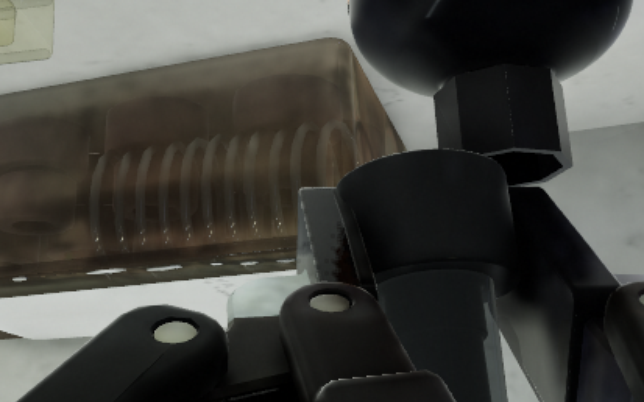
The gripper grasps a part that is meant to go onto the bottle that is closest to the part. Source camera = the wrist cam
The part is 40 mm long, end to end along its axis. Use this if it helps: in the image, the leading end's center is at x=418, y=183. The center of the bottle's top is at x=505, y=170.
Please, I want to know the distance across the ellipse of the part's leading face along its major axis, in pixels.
172 px

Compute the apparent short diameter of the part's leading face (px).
66 px

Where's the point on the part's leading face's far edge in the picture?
x=424, y=214

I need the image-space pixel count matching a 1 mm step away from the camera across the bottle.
2.0

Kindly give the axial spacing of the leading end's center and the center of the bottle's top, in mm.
4.5 mm

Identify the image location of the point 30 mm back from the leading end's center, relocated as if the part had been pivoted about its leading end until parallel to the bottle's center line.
x=435, y=379

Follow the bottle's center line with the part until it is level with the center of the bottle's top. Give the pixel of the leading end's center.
x=416, y=156

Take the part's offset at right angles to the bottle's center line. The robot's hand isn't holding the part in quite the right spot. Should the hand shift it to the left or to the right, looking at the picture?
It should shift it to the right.

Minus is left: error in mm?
-13.5 mm

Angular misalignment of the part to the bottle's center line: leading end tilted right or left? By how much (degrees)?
Left, 2°

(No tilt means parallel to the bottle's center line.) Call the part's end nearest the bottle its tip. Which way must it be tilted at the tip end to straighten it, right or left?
right

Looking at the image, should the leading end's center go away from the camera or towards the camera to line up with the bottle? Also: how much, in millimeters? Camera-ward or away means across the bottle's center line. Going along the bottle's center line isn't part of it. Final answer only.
Away, 11.0 mm

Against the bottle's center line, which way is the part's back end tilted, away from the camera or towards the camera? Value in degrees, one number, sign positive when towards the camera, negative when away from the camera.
5
